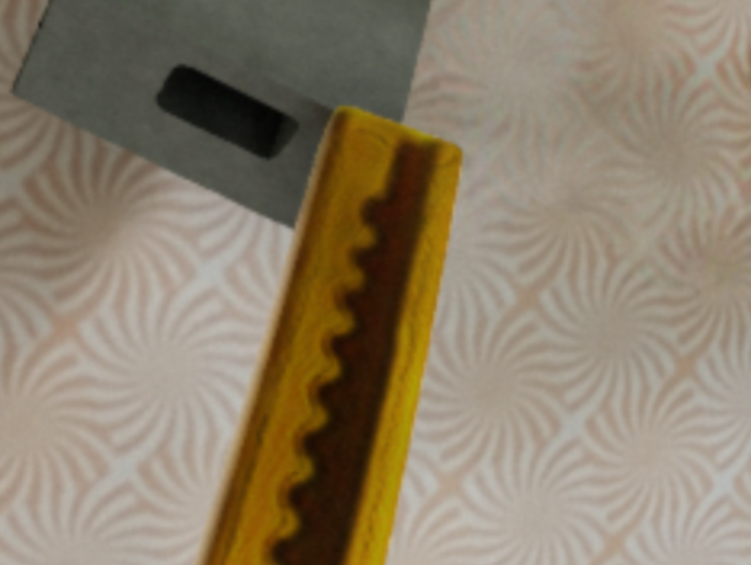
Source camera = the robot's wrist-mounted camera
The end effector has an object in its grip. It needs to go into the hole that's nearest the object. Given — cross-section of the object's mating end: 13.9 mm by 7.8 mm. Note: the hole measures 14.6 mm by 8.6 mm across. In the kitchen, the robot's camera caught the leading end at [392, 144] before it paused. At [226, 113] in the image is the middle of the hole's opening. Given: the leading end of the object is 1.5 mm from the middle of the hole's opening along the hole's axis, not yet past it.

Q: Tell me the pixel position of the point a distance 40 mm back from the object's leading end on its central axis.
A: [309, 486]
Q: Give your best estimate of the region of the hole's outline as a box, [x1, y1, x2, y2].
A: [151, 60, 303, 163]
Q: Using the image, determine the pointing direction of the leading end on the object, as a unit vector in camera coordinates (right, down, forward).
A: [0.25, -0.66, 0.71]
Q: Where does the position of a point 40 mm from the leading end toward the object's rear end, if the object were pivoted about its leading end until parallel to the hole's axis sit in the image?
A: [297, 502]
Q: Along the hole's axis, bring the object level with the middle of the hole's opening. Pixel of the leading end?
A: [395, 133]
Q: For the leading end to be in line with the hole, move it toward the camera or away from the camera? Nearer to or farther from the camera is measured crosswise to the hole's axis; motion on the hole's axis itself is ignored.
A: away
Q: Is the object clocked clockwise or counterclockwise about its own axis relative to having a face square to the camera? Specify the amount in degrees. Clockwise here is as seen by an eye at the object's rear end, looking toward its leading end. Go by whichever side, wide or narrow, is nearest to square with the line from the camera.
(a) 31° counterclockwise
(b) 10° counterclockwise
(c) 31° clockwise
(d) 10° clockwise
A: d
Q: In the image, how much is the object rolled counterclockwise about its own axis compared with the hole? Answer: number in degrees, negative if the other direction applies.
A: 10
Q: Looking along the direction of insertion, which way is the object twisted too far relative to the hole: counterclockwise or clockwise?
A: counterclockwise
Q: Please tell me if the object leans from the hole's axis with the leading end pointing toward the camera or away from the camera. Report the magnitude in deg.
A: away, 5°
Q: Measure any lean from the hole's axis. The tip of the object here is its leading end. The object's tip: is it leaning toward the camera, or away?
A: away
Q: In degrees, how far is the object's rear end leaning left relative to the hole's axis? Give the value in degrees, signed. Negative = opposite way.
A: 0
